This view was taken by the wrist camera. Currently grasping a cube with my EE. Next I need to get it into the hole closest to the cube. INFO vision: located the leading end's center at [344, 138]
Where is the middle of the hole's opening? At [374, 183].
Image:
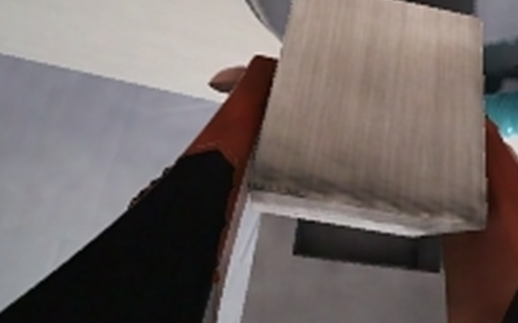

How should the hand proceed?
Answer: Swing the cube's tail end 3 deg down in the image, pivoting on its leading end. Shift the cube 16 mm right and 11 mm down in the image. Then guide it straight in.

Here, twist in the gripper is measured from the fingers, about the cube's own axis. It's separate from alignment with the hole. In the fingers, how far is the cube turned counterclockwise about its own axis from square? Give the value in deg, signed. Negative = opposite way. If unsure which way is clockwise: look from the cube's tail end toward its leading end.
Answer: -1

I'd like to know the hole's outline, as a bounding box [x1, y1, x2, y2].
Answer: [292, 102, 442, 274]

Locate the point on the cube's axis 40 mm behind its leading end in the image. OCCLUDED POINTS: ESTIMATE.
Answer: [375, 100]

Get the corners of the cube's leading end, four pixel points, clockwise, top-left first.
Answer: [285, 52], [421, 80], [413, 237], [249, 209]

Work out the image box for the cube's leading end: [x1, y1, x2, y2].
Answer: [249, 52, 421, 237]

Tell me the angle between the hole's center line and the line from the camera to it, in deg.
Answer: 14 deg

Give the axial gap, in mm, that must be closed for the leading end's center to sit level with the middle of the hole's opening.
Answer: Hard to tell from nearly end-on: about 16 to 34 mm. A look from the side would help.

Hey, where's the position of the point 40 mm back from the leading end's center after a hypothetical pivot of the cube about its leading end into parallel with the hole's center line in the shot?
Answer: [371, 107]

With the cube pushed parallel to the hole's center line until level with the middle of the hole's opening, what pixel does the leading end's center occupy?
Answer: [332, 151]

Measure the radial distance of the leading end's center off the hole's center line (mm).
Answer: 19 mm
